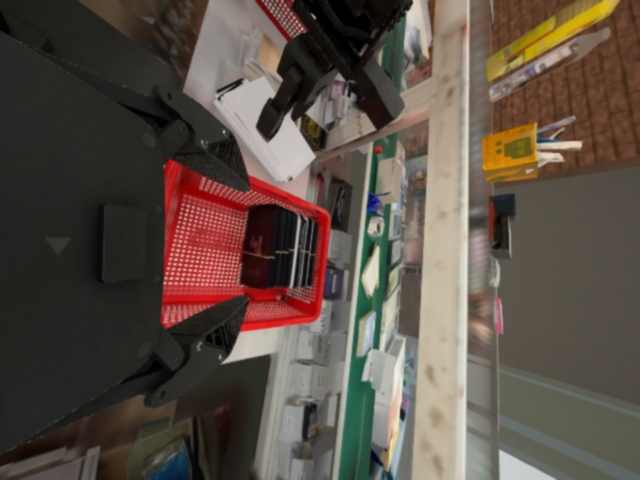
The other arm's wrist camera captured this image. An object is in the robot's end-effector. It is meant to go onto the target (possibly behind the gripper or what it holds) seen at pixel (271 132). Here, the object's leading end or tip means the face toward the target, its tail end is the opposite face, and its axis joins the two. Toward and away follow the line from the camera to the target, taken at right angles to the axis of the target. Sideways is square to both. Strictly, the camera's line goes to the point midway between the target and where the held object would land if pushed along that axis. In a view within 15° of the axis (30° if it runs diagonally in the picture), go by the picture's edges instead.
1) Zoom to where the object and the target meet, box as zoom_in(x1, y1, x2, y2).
zoom_in(140, 60, 340, 260)
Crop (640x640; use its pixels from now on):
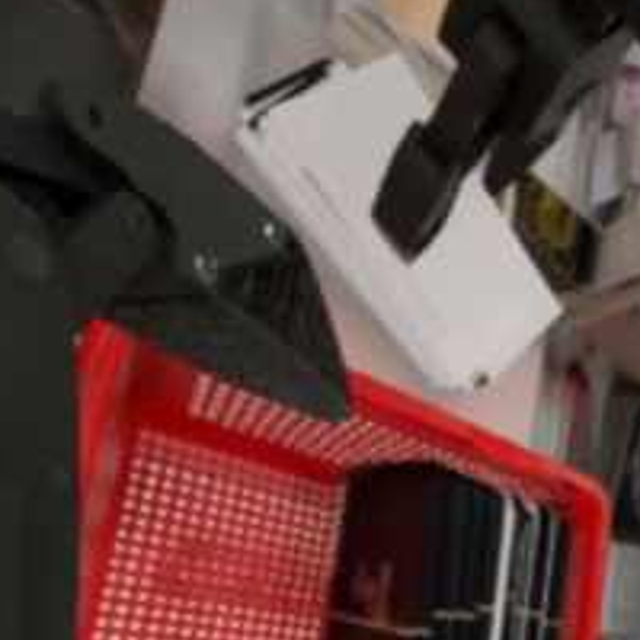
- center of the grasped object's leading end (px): x=446, y=224
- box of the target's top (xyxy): [267, 60, 529, 386]
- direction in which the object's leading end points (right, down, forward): [-0.65, 0.02, 0.76]
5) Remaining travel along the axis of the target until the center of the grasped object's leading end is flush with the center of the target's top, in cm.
Hard to tell from this far: probably 0.00 to 4.10 cm. A closer look would settle it.
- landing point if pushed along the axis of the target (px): x=428, y=237
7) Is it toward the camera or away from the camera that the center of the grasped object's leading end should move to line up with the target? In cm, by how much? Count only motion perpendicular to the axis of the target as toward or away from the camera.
Unclear from this view: somewhere between 1.30 cm toward and 0.10 cm toward. A closer look or another angle would help.
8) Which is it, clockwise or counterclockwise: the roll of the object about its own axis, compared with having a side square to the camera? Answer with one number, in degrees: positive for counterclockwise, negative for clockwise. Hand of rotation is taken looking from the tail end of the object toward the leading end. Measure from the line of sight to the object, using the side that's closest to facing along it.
-2
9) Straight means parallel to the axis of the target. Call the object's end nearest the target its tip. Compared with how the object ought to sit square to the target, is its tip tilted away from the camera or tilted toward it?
Away from the camera
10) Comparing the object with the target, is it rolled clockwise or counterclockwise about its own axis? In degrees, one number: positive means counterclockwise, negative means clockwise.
1
